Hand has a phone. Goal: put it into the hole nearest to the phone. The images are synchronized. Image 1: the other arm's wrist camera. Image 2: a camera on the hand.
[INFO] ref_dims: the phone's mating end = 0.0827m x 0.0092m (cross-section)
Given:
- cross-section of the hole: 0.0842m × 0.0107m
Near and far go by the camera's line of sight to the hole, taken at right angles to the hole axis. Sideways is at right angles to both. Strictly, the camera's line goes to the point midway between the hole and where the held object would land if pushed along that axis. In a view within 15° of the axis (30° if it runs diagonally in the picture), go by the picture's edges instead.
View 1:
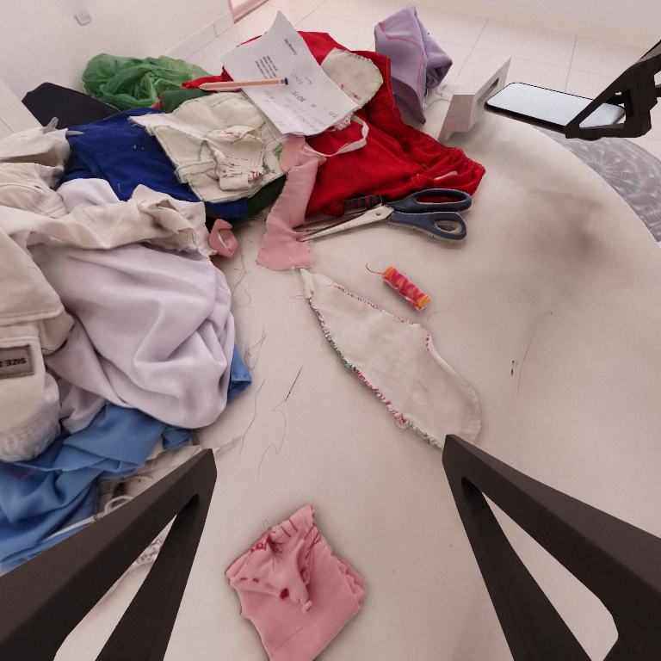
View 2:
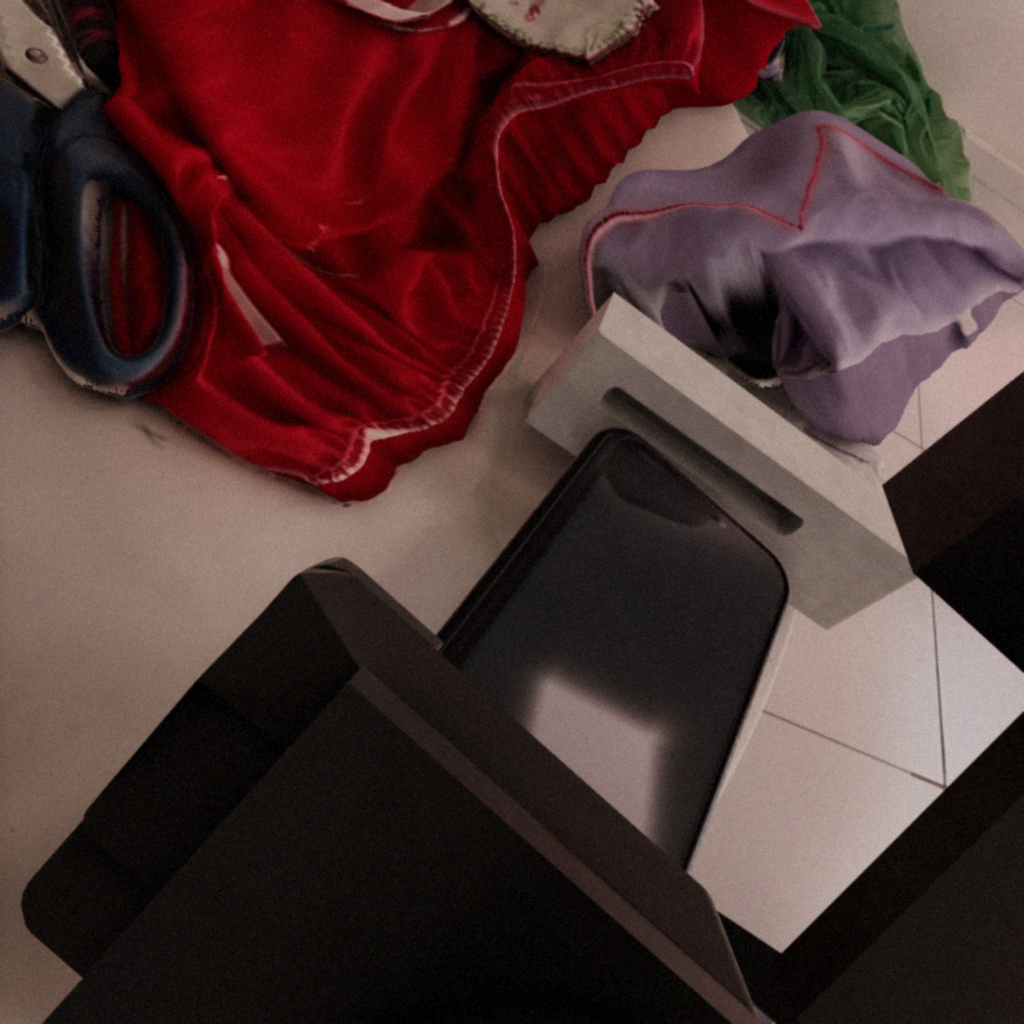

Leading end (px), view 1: (495, 94)
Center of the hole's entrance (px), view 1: (487, 92)
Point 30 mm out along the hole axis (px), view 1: (509, 92)
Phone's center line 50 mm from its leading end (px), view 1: (528, 103)
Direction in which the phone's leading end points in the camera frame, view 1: [-0.67, -0.61, 0.42]
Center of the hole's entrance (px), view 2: (702, 464)
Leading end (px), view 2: (701, 497)
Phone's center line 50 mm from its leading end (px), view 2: (647, 595)
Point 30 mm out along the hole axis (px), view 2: (694, 520)
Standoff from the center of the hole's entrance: 12 mm
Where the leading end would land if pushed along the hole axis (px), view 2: (704, 477)
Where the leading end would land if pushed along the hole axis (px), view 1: (487, 94)
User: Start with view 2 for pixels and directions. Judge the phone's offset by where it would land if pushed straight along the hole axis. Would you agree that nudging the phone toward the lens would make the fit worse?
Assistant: No
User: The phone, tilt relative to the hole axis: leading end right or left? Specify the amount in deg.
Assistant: Right, 13.1°
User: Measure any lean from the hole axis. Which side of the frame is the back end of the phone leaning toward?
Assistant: Left
